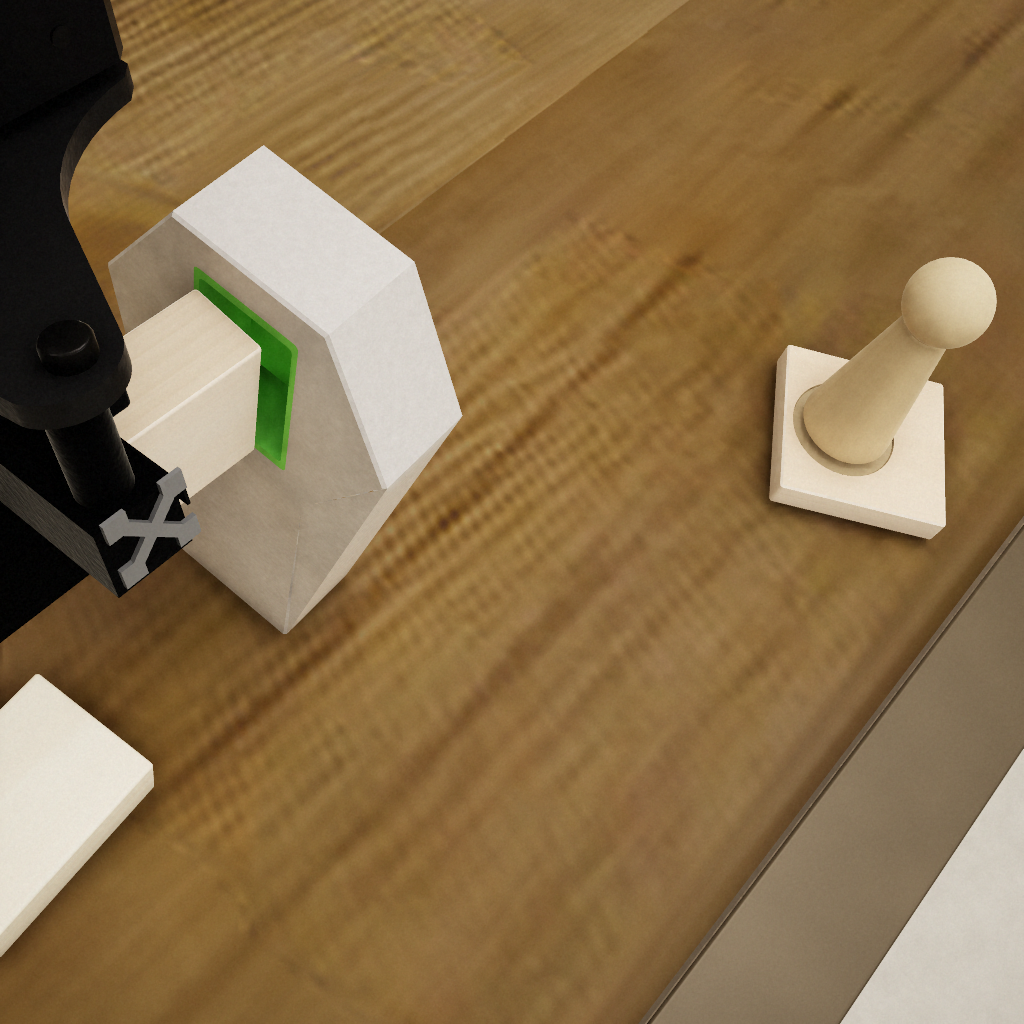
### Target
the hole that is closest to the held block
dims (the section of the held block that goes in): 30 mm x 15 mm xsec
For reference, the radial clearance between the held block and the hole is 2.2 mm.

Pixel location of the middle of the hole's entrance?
(242, 375)
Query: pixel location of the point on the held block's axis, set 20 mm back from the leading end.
(130, 440)
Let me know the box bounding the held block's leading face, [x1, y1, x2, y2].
[196, 285, 263, 449]
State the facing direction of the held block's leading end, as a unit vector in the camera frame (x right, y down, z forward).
[0.65, -0.58, 0.48]
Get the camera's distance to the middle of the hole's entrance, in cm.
22.6 cm
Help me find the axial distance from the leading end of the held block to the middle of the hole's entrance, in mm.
2.6 mm
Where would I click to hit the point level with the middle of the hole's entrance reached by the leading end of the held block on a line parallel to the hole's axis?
(238, 362)
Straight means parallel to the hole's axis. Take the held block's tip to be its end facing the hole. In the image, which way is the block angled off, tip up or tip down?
Tip down
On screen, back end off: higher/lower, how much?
Higher, 4°
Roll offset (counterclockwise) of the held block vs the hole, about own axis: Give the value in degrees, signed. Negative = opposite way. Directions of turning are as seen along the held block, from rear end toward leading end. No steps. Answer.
+1
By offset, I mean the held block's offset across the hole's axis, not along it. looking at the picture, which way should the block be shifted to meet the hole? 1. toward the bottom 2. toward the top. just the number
1
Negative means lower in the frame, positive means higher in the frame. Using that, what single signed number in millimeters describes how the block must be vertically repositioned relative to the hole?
-1.9 mm
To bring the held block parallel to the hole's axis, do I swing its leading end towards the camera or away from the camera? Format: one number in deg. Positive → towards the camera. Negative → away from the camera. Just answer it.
-1
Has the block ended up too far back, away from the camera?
No
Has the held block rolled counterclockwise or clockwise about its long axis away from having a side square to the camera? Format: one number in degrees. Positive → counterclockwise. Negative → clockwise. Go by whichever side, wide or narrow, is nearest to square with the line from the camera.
+26
